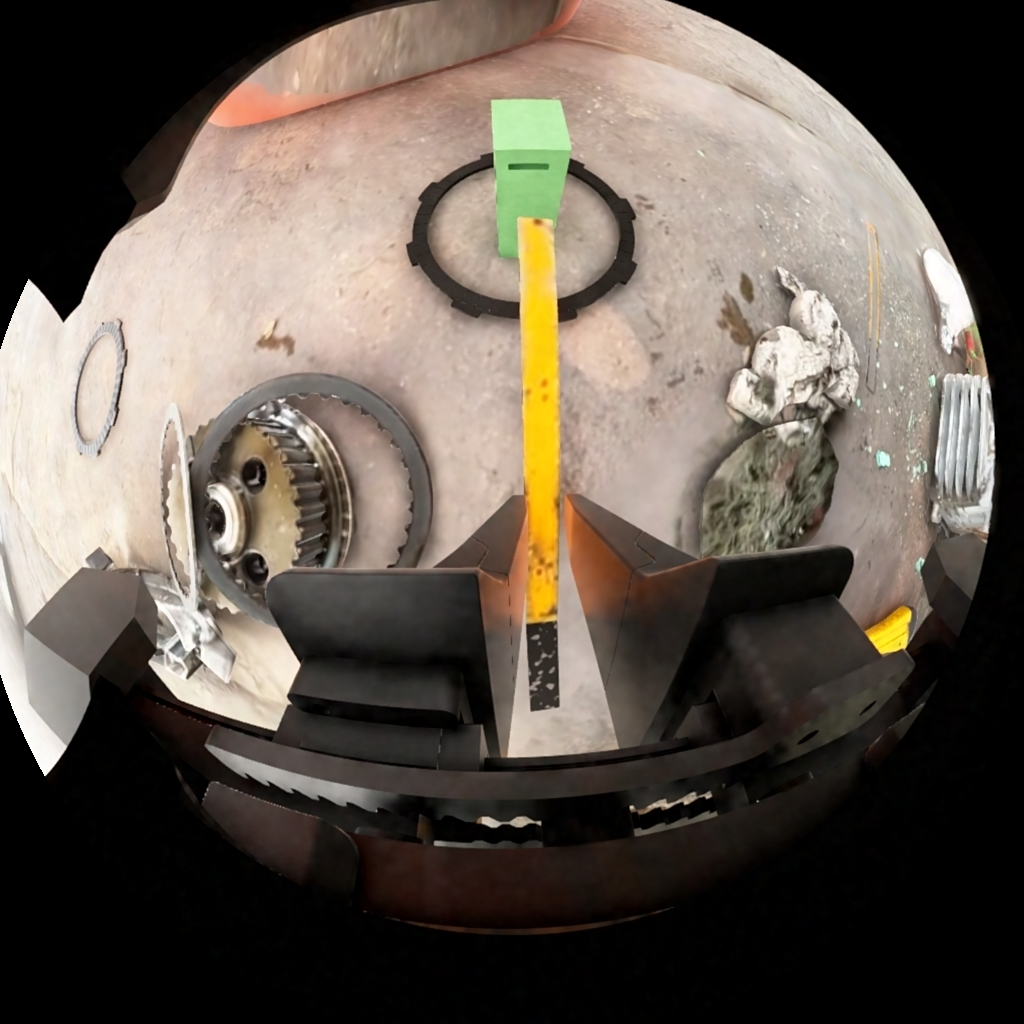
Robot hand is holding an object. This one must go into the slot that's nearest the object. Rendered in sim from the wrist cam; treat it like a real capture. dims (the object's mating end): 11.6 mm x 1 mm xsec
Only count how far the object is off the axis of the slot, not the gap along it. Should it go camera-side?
Yes.

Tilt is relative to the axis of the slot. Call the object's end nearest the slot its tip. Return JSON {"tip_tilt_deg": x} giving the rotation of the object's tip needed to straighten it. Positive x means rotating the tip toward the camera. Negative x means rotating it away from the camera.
{"tip_tilt_deg": -5}

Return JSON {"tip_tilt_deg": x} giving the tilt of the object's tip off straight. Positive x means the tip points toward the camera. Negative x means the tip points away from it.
{"tip_tilt_deg": 5}

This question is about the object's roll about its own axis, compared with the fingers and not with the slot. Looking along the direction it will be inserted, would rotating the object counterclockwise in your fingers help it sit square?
Yes

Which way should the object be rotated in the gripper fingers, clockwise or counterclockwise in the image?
Counterclockwise

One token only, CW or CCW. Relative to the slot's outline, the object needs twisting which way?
CCW

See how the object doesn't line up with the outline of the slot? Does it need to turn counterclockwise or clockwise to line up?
counterclockwise

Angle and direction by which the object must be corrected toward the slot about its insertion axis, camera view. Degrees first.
8° counterclockwise

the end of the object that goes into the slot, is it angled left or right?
right
